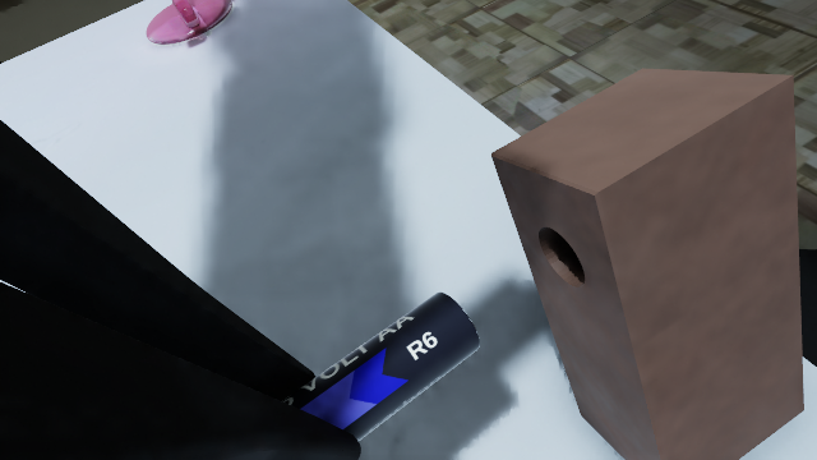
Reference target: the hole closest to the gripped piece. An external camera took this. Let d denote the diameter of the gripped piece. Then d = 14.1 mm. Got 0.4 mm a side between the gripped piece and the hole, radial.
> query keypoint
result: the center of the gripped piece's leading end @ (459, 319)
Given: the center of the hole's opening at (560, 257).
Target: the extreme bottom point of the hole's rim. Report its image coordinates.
(581, 286)
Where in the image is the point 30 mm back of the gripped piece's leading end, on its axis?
(335, 409)
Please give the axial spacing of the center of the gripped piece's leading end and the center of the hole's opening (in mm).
26 mm
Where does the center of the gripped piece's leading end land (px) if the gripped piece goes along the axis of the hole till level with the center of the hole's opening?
(559, 257)
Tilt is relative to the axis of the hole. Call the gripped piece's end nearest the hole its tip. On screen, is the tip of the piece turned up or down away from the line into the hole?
up
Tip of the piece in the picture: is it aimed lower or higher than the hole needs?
higher
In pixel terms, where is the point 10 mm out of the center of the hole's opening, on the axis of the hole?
(522, 280)
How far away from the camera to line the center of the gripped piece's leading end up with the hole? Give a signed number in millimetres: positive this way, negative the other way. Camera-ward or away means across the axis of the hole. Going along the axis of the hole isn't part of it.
0
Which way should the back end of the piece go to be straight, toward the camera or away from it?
Away from the camera, by 9°.
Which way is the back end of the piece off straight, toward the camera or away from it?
Toward the camera, by 9°.
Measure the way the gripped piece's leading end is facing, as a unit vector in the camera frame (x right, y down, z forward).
[0.80, -0.51, 0.32]
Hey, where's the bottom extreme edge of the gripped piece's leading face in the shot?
(479, 347)
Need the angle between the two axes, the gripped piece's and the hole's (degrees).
10°
